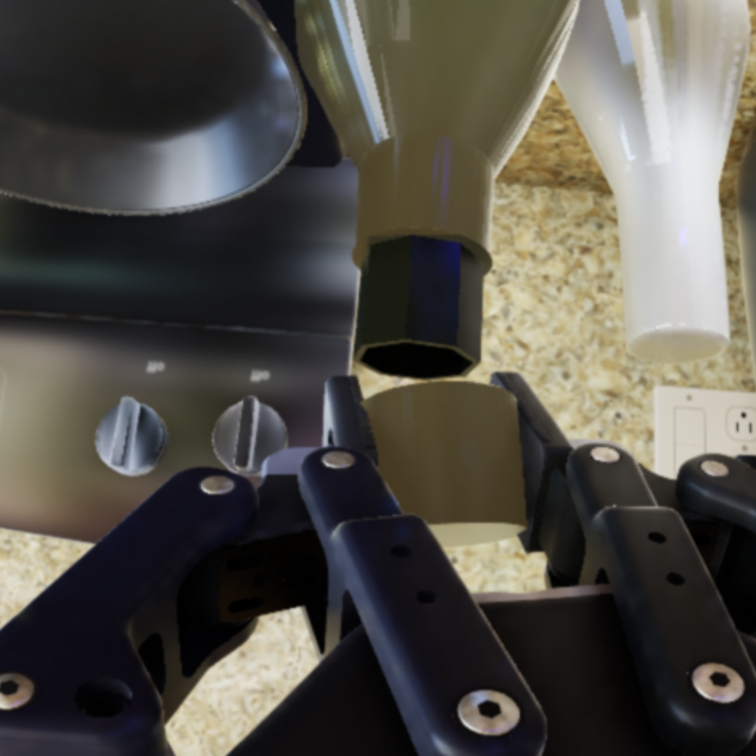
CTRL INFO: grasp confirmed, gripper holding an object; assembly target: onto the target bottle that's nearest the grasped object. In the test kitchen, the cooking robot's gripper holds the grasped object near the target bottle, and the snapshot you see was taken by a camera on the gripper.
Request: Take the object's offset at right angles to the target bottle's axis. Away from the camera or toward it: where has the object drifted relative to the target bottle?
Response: Toward it

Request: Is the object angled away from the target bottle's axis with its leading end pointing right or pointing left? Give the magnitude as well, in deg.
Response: left, 8 degrees

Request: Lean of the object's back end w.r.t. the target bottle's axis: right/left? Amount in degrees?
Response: right, 8 degrees

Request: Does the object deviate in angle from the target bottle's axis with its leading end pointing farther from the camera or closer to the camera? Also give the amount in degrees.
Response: farther, 2 degrees

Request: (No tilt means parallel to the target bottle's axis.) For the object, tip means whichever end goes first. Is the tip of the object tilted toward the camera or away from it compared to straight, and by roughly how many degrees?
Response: Away from the camera, 2°

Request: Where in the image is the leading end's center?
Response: (435, 407)

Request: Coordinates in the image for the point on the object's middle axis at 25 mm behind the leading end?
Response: (442, 534)

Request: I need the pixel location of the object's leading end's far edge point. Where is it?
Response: (432, 429)

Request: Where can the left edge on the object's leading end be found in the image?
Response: (353, 411)

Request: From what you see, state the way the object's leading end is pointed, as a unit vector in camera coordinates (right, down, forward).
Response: [-0.01, -0.93, 0.37]

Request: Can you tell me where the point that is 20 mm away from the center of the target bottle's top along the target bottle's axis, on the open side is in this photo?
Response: (408, 457)

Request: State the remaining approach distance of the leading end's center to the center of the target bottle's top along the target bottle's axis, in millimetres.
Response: 10.7 mm

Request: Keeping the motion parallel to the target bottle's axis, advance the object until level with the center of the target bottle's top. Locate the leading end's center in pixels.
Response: (438, 355)
